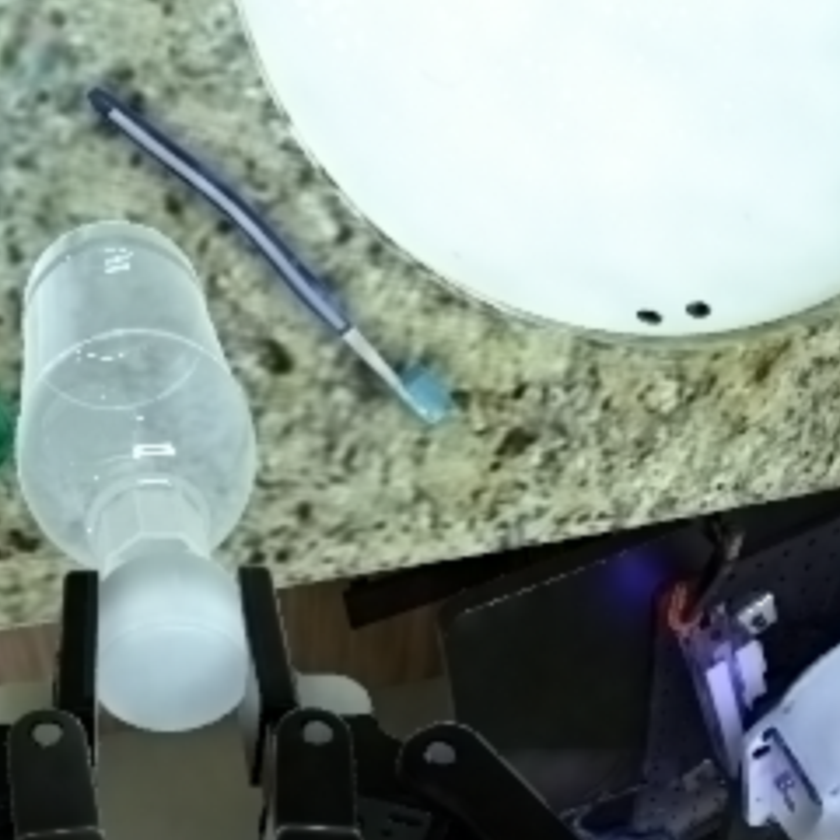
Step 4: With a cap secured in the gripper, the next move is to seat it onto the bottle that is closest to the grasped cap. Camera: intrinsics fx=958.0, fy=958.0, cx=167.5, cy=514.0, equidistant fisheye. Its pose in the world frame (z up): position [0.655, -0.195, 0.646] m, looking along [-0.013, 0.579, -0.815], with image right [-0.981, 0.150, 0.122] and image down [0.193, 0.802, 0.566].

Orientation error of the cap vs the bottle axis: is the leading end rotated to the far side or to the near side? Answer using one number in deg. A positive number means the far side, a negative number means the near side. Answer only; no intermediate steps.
-0.4

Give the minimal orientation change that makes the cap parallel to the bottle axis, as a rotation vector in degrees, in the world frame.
[0, -5, 0]

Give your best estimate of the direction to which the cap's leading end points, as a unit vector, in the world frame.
[-0.09, -0.01, -1.00]

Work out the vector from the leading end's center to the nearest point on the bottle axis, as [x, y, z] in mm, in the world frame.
[1.0, 6.0, 0.0]

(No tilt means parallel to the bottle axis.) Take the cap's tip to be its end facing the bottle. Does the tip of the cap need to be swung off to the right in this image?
No.

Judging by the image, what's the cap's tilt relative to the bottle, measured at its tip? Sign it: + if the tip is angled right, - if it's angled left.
5.1°

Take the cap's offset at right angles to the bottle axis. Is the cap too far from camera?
No

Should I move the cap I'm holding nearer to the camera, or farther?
I should move it farther.

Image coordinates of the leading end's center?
(168, 610)

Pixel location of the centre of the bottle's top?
(156, 575)

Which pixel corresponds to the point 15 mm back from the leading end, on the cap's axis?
(171, 667)

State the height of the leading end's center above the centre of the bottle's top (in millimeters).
18.4 mm

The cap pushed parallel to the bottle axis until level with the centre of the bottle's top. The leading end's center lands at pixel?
(157, 552)
